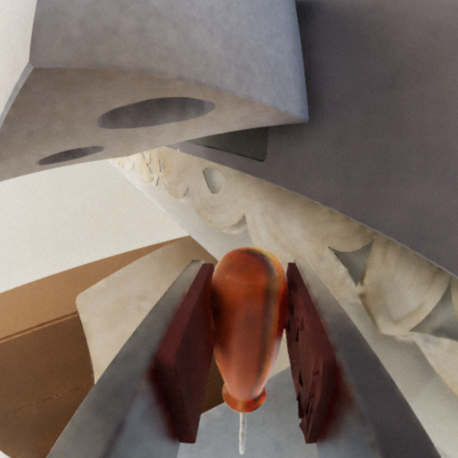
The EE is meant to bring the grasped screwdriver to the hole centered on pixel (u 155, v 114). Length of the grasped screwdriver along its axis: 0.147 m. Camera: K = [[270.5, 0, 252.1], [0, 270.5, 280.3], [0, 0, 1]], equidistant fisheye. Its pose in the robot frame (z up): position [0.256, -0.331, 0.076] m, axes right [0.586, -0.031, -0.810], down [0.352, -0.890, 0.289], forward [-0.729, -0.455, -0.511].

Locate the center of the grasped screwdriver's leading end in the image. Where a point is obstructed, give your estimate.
(251, 255)

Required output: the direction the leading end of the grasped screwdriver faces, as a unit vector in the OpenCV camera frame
[0.05, -0.79, -0.61]

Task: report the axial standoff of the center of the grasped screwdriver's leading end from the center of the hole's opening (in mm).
32.1 mm

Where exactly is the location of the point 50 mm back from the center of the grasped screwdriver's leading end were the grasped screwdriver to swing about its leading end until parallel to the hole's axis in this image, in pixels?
(262, 406)

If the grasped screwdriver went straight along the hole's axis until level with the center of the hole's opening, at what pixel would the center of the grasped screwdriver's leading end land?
(239, 106)

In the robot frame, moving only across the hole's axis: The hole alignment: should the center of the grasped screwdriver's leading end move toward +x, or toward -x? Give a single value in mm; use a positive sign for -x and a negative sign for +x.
+7.0

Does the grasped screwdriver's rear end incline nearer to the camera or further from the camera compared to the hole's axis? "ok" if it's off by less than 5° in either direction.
further

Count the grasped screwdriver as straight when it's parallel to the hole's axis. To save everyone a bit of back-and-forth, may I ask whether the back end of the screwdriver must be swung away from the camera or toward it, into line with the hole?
Toward

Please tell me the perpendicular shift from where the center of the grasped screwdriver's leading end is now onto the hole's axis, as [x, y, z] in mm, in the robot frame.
[-7.0, -0.4, 15.4]

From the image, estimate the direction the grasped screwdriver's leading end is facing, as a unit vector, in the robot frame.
[0.19, 0.98, 0.05]

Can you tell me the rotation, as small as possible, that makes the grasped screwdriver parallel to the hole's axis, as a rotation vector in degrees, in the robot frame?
[-3, 0, 15]

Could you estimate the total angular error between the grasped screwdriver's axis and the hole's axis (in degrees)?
15.0°
